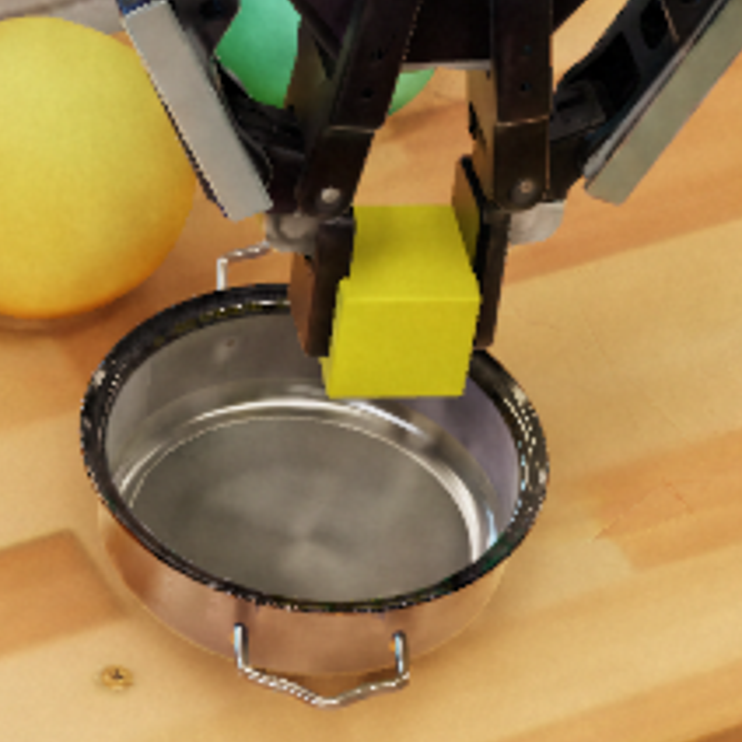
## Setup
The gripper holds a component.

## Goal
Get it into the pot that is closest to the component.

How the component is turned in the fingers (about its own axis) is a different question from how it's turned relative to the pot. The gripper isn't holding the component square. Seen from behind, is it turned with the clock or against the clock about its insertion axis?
It's turned with the clock.
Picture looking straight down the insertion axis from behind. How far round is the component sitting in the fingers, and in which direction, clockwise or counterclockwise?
3° clockwise
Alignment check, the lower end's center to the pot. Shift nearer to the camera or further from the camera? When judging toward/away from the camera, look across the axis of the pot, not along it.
Nearer
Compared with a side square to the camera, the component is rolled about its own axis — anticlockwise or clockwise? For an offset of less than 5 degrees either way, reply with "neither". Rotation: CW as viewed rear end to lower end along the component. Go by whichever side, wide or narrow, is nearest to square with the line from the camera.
Anticlockwise
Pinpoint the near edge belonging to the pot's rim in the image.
x=289, y=602
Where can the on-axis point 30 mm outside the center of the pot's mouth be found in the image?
x=331, y=340
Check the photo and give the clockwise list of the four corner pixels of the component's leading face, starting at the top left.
x=308, y=303, x=442, y=302, x=463, y=398, x=326, y=400
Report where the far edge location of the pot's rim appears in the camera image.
x=340, y=291
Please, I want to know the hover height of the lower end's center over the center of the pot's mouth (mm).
18.8
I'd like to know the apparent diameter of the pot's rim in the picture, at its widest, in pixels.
454
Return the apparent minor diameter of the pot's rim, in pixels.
313
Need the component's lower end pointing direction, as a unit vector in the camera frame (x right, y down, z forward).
[-0.12, 0.67, 0.73]
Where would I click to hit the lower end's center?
x=385, y=350
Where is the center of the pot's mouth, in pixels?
x=315, y=443
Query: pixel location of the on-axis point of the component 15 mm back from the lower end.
x=394, y=299
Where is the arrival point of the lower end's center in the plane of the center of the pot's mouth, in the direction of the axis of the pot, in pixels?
x=374, y=414
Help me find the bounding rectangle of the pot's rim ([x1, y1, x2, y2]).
[90, 288, 540, 605]
